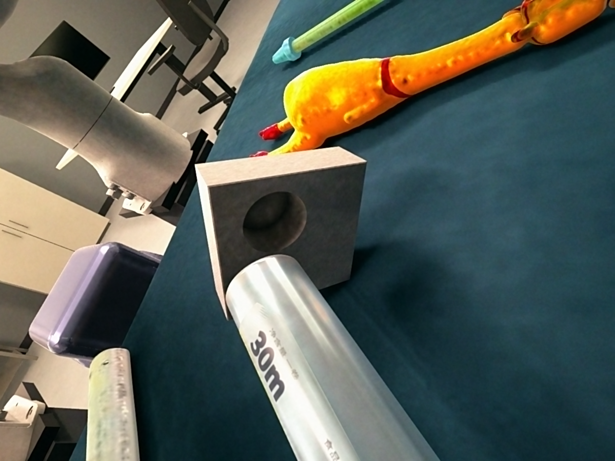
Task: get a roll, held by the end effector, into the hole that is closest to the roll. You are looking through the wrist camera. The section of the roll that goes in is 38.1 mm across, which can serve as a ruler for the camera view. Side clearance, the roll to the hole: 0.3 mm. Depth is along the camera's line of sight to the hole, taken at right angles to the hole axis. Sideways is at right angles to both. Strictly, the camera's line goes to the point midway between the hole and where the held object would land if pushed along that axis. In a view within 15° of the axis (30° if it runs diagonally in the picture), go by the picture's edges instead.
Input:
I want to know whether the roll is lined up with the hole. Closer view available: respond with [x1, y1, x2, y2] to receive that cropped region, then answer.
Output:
[130, 101, 490, 461]
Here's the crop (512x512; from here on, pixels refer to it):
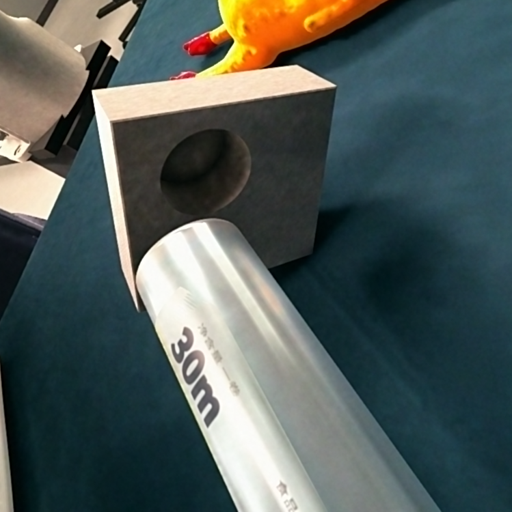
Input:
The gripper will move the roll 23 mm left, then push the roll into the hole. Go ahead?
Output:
No. That move goes the wrong way. Tilt the roll's back end 12° toward the camera, pivoting on its leading end. Move the roll 23 mm right. Then slide it straight in.
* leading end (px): (188, 257)
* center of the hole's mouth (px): (207, 174)
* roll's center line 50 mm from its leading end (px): (268, 393)
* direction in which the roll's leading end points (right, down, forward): [-0.51, -0.63, 0.59]
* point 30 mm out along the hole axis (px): (241, 214)
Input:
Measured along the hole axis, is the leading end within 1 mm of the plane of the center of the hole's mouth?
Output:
no
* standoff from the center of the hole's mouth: 32 mm
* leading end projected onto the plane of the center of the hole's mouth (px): (159, 206)
